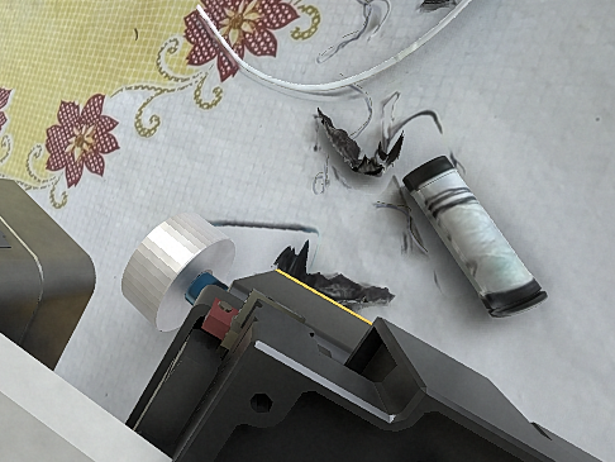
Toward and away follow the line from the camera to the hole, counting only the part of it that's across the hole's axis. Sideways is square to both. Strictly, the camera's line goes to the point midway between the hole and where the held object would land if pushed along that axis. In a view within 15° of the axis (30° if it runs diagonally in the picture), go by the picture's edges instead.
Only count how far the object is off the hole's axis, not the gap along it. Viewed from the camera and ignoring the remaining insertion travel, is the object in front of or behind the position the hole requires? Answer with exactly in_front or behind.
in_front
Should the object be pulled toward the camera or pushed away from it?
pushed
